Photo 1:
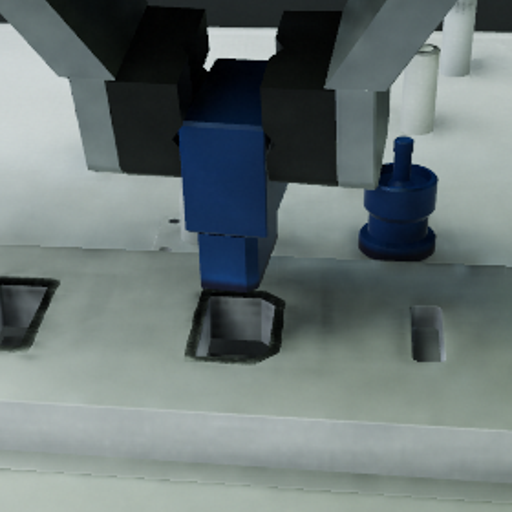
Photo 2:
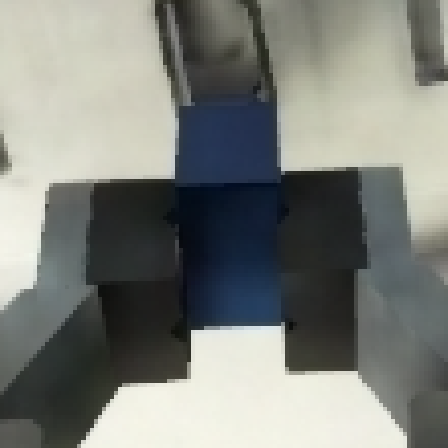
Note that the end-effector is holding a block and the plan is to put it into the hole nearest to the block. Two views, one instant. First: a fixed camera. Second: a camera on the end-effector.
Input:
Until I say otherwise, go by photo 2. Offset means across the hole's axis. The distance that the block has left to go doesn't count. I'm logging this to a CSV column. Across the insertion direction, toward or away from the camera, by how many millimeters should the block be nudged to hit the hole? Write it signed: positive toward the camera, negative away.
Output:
5.2

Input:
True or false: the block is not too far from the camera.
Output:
False

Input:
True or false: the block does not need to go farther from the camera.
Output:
True

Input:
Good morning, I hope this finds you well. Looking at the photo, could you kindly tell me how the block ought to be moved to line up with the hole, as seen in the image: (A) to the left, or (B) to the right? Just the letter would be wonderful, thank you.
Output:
A

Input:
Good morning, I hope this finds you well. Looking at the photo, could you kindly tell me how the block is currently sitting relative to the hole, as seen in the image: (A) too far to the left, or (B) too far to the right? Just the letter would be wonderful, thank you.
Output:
B

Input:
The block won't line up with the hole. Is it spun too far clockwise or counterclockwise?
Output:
It's spun 7° too far clockwise.

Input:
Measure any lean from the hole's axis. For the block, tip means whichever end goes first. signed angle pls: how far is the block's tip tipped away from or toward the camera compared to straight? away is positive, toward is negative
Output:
-7°

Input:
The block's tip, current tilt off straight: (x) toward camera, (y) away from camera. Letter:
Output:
x

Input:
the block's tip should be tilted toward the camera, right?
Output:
no
